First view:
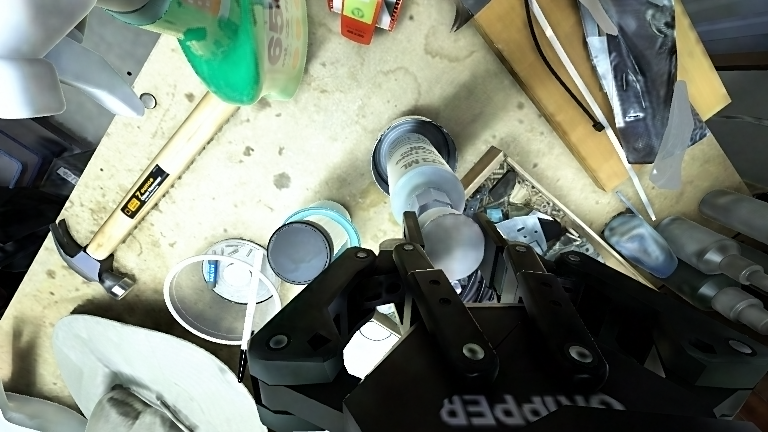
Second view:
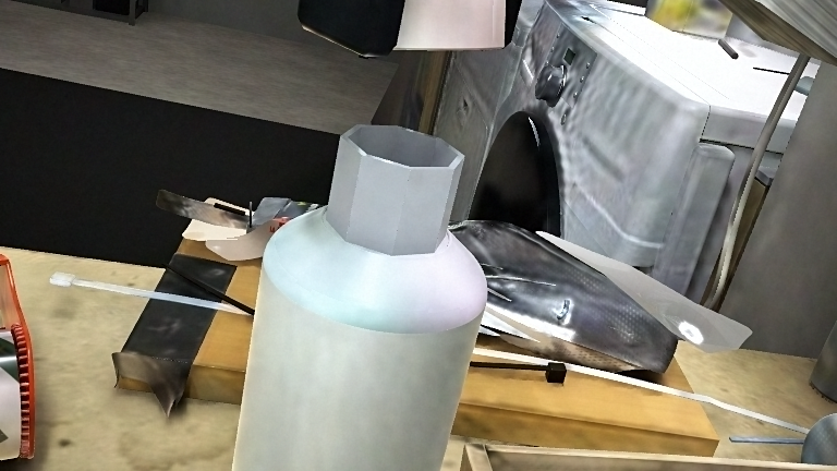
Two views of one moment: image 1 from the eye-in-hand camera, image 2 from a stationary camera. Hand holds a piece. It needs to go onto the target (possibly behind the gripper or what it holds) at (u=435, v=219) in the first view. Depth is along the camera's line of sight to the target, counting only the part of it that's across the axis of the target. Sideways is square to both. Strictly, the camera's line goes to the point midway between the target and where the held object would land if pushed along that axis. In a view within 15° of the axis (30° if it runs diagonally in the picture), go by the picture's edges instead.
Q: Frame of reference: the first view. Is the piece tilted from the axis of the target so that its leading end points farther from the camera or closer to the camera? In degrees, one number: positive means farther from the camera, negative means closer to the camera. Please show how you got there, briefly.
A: If it were straight, the piece would be seen about 29° from end-on
It's seen about 16° from end-on
Its rear end leans 29 - 16 = 13° closer to the camera, so its leading end points farther from the camera
Answer: 13
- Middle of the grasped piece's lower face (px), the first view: (440,236)
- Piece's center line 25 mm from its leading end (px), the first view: (451,247)
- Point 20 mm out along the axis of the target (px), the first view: (441,234)
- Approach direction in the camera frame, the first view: [-0.02, -0.40, 0.92]
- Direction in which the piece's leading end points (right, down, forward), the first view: [-0.02, -0.14, 0.99]
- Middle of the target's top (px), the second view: (403,145)
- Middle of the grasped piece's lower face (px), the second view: (423,47)
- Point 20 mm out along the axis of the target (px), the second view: (422,53)
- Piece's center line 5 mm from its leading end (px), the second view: (423,21)
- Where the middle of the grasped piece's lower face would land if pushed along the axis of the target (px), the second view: (402,146)
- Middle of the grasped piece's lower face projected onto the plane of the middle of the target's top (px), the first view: (434,220)
